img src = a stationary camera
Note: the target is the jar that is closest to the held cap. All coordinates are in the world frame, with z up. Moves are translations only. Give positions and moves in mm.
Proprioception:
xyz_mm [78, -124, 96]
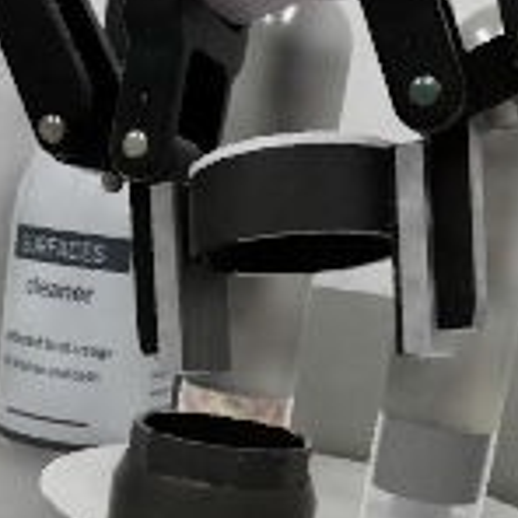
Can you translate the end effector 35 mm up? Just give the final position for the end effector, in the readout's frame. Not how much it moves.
[78, -124, 131]
